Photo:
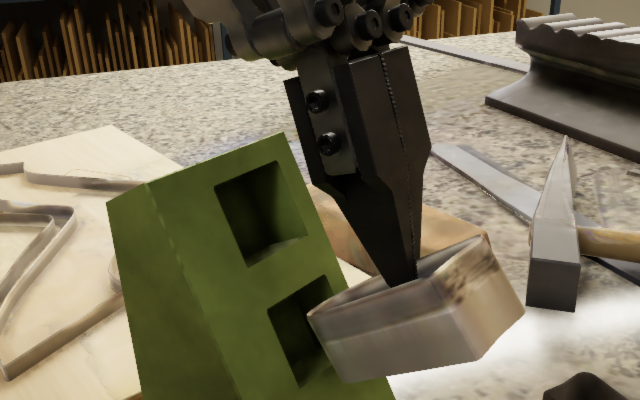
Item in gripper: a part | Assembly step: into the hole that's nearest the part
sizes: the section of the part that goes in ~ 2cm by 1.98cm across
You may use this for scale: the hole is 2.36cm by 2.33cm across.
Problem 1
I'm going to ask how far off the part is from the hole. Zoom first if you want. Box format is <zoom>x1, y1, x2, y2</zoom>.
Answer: <zoom>250, 10, 640, 400</zoom>
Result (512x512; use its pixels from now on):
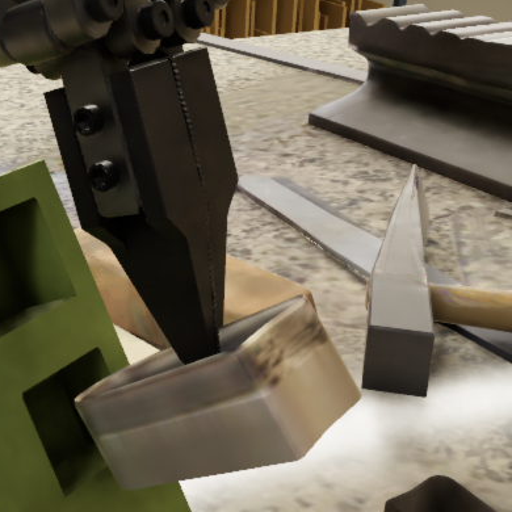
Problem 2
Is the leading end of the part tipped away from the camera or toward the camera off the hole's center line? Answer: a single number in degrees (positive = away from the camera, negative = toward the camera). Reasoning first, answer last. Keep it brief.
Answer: If it were straight, the part would be seen about 40° from end-on
It's seen about 38° from end-on
Its back end leans 40 - 38 = 2° toward the camera, so its leading end points away from the camera
=> +2
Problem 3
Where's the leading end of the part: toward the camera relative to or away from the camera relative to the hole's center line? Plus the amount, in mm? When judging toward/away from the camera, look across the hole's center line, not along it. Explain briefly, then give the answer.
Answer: Leading end at x=107, y=431, hole at x=82, y=418
Gap along the axis ≈ 2.8 mm
Pushed straight in, it lands at x=98, y=431
Its miss has a component of 15.3 px away from the camera
Scale that way ≈ 3.63 px/mm
Offset = 15.3 / 3.63 = 4.2 mm
=> away, 4.2 mm
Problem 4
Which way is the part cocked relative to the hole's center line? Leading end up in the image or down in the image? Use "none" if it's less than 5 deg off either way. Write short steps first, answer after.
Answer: Leading end at x=107, y=431
50 mm back along its center line: x=283, y=375
If it were straight, that would be at x=300, y=418
The difference has a component of 44.2 px up in the image
At about 6.06 px/mm, that's 44.2 / 6.06 = 7.3 mm
Its back end leans asin(7.3 / 50) = 8° that way, so its leading end points down in the image
=> down
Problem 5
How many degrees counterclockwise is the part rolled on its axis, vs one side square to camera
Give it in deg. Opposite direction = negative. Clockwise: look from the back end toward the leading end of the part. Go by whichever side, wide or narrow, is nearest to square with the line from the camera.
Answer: +15
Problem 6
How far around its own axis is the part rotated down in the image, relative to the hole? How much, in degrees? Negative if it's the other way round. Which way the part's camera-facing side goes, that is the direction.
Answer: +1
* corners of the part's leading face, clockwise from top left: x=69, y=400, x=99, y=380, x=143, y=460, x=115, y=483
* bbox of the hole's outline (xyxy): [20, 345, 138, 497]
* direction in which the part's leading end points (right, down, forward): [-0.58, 0.34, 0.74]
